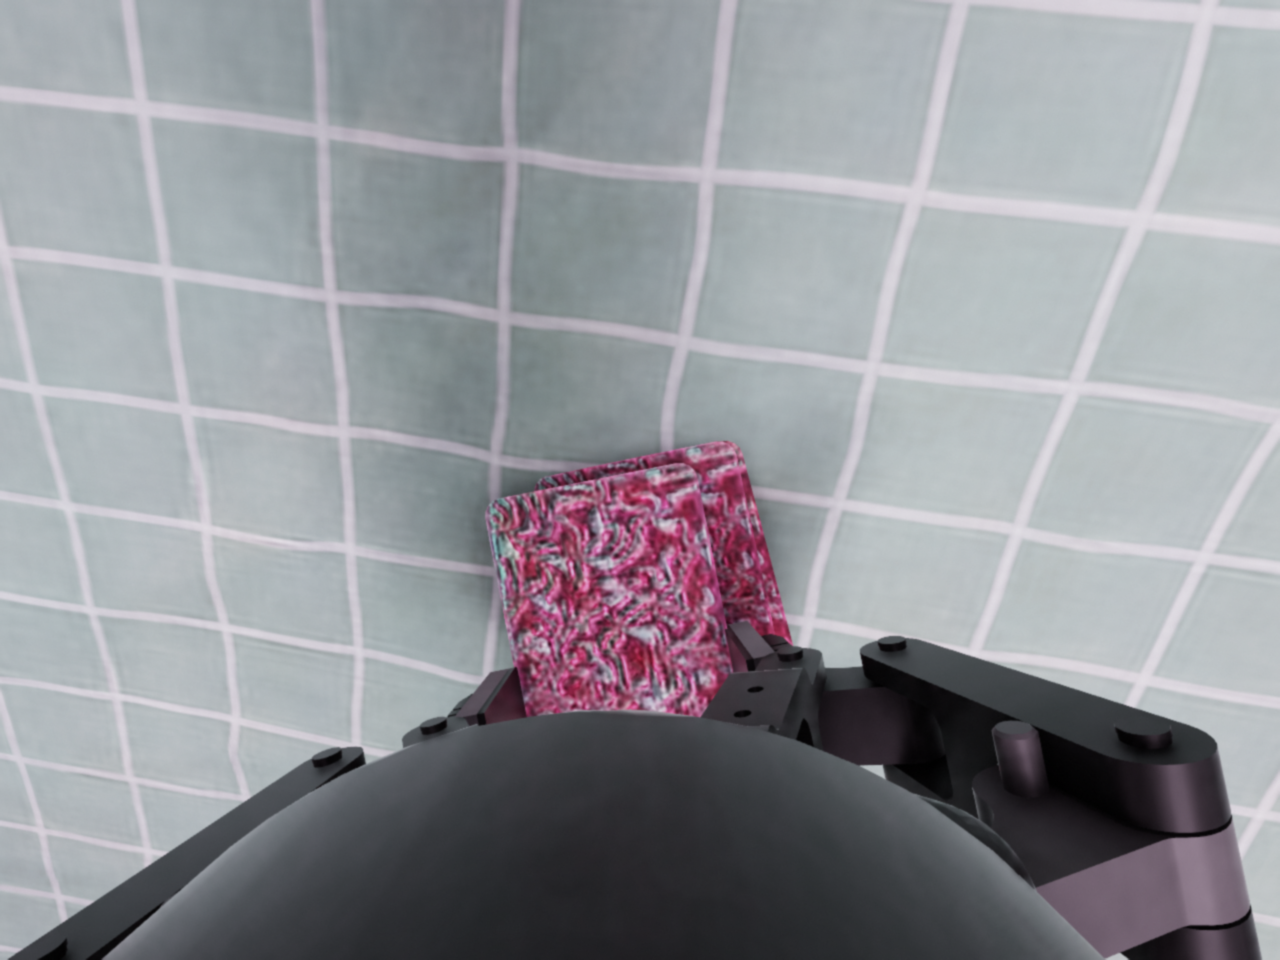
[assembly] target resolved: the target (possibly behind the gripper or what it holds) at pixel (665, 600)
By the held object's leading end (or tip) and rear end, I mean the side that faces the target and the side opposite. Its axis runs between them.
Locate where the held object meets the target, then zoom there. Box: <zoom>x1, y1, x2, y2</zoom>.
<zoom>270, 300, 930, 960</zoom>
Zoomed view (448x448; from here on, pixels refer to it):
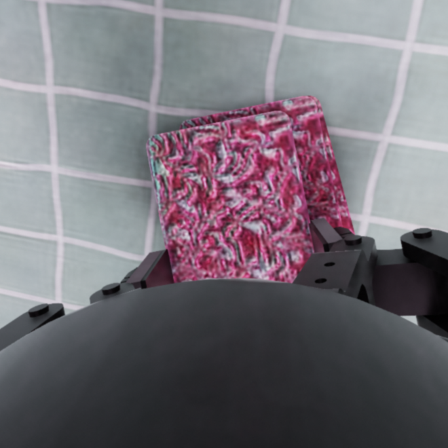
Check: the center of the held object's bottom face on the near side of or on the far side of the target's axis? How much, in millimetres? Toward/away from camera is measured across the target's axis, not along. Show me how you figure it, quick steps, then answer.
Leading end at (263, 228), target at (268, 203)
Gap along the axis ≈ 19.4 mm
Pushed straight on, it lands at (268, 202)
Its miss has a component of 0.8 px to the near side
Scale that way ≈ 2.06 px/mm
Offset = 0.8 / 2.06 = 0.4 mm
Final answer: 0.4 mm to the near side
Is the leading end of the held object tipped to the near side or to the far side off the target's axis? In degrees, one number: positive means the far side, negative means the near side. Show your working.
Leading end at (263, 228)
10 mm back along its center line: (260, 236)
If it were straight, that would be at (260, 244)
The difference has a component of 7.4 px to the near side
At about 2.36 px/mm, that's 7.4 / 2.36 = 3.1 mm
Its rear end leans asin(3.1 / 10) = 18° that way, so its leading end points to the far side
Final answer: 18
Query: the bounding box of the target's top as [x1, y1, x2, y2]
[176, 93, 353, 293]
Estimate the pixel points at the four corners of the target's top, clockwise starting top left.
(176, 121), (315, 93), (353, 279), (230, 293)
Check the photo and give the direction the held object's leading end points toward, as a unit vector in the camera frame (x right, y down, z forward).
[0.13, -0.01, 0.99]
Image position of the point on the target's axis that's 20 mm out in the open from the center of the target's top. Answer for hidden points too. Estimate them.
(263, 230)
